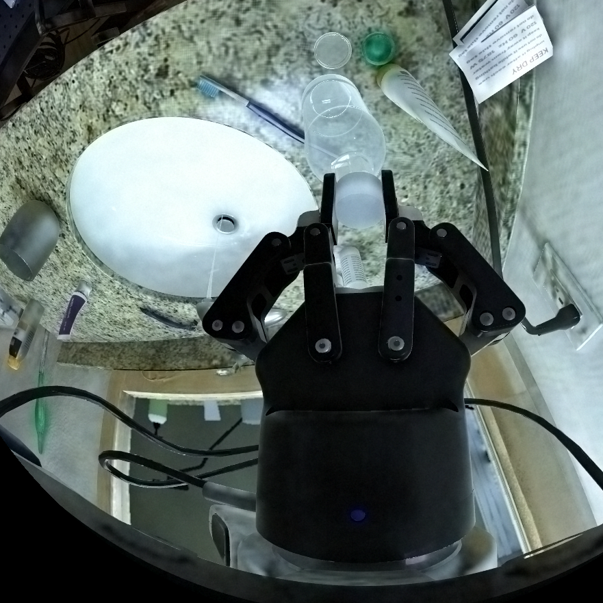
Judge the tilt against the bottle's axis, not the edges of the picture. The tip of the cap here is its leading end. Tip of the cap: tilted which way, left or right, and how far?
10° to the right
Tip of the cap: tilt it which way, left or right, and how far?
10° to the left
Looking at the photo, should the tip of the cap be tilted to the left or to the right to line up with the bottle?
To the left.
